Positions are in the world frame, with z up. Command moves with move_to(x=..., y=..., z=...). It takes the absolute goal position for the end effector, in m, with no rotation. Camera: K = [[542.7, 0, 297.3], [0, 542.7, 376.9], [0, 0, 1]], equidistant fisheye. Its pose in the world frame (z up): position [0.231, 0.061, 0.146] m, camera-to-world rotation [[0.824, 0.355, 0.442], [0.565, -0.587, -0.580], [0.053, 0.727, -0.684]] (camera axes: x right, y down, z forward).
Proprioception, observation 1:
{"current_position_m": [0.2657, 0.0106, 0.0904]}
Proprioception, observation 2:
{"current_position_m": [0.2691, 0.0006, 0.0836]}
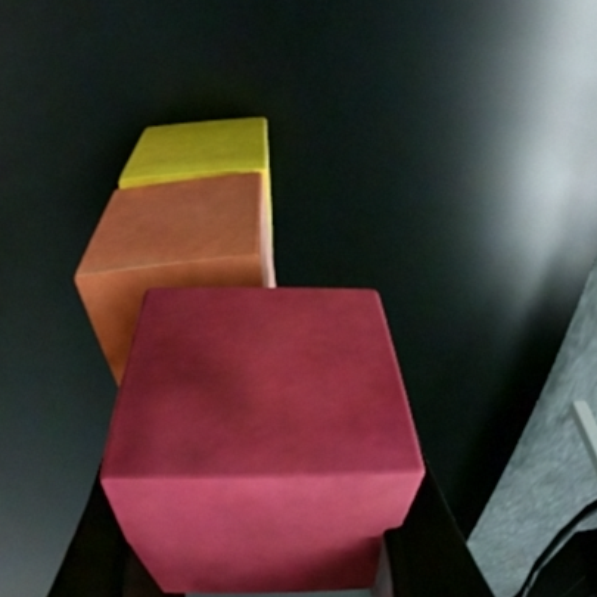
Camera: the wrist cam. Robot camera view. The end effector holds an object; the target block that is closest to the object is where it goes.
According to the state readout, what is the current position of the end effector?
[0.2691, 0.0006, 0.0836]
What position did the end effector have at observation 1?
[0.2657, 0.0106, 0.0904]
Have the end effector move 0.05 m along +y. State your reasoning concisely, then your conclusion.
Now at [0.2691, 0.0006, 0.0836]
Move by [0.0000, 0.0500, 0.0000]
x: 0.2691 + 0.0000 = 0.2691
y: 0.0006 + 0.0500 = 0.0506
z: 0.0836 + 0.0000 = 0.0836
=> move_to(x=0.2691, y=0.0506, z=0.0836)
